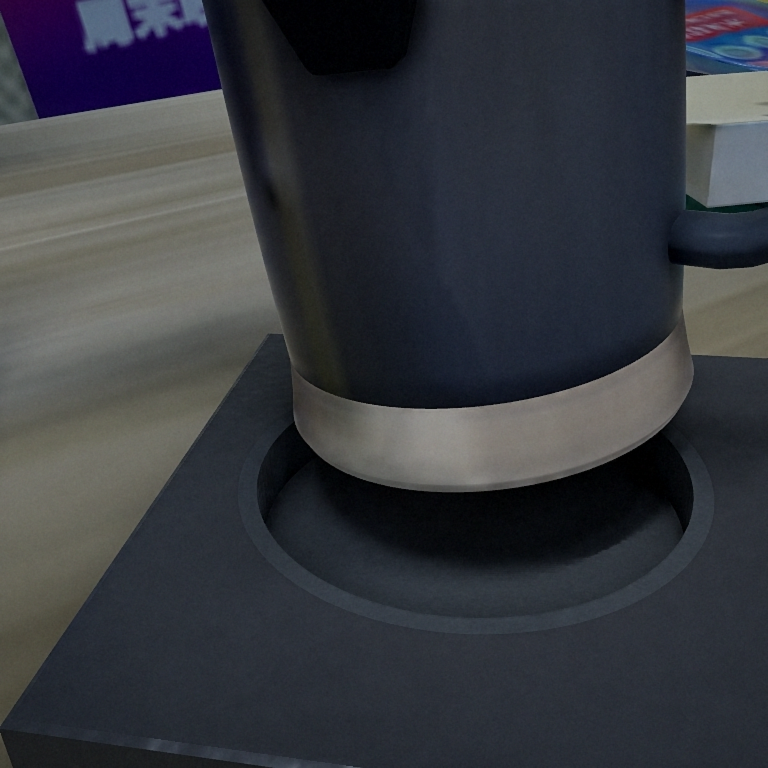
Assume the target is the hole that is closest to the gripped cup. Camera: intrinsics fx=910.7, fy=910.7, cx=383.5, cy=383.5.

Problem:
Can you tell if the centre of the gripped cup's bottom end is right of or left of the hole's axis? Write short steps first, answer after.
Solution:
Leading end at (488, 390), hole at (470, 469)
Gap along the axis ≈ 6.6 mm
Pushed straight in, it lands at (487, 416)
Its miss has a component of 16.8 px right
Scale that way ≈ 4.85 px/mm
Offset = 16.8 / 4.85 = 3.5 mm
Final answer: right
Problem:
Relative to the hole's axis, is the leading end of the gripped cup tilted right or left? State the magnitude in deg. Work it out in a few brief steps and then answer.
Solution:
Leading end at (488, 390)
50 mm back along its center line: (456, 157)
If it were straight, that would be at (492, 157)
The difference has a component of 35.3 px left
At about 5.36 px/mm, that's 35.3 / 5.36 = 6.6 mm
Its back end leans asin(6.6 / 50) = 8° that way, so its leading end points right
Final answer: right, 8°
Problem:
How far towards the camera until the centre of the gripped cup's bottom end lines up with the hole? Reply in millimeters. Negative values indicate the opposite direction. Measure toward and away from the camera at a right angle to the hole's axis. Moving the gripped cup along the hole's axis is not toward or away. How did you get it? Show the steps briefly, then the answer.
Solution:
Leading end at (488, 390), hole at (470, 469)
Gap along the axis ≈ 6.6 mm
Pushed straight in, it lands at (487, 416)
Its miss has a component of 52.9 px away from the camera
Scale that way ≈ 2.63 px/mm
Offset = 52.9 / 2.63 = 20.1 mm
Final answer: 20.1
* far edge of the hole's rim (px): (472, 367)
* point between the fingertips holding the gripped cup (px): (453, 25)
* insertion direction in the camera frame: [0.04, 0.87, 0.49]
